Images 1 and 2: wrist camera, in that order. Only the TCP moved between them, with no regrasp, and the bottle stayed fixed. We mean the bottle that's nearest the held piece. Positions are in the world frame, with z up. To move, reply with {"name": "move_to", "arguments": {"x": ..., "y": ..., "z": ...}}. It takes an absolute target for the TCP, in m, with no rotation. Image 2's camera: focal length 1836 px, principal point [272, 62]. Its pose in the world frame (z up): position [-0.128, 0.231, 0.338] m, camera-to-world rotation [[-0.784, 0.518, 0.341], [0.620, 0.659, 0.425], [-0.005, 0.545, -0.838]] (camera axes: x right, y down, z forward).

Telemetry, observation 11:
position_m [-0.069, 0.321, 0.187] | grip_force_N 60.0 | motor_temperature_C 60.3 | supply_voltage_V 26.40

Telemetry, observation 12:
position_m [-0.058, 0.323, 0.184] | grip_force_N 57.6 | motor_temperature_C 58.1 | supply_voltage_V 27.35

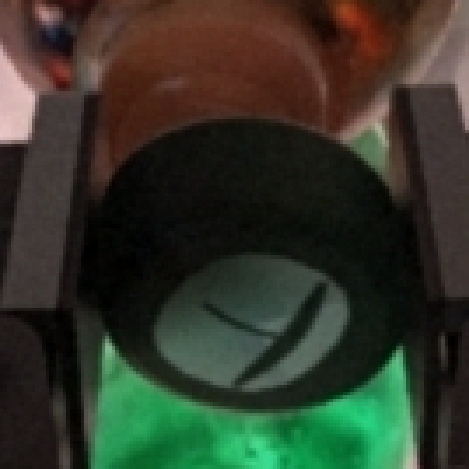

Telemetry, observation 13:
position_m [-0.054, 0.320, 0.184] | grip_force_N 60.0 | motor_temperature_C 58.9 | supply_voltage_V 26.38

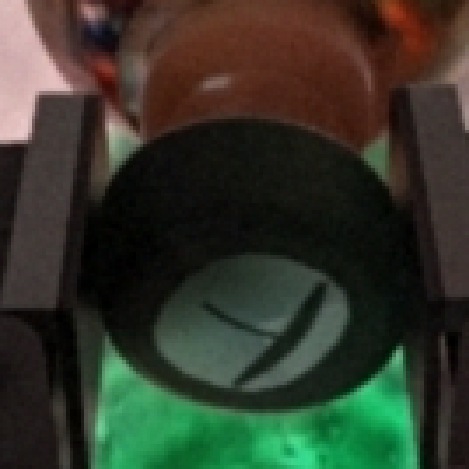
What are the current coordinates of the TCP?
[-0.054, 0.320, 0.184]
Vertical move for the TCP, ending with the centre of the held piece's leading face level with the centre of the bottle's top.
{"name": "move_to", "arguments": {"x": -0.054, "y": 0.320, "z": 0.173}}
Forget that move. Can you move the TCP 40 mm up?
{"name": "move_to", "arguments": {"x": -0.054, "y": 0.320, "z": 0.224}}
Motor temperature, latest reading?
58.9 C
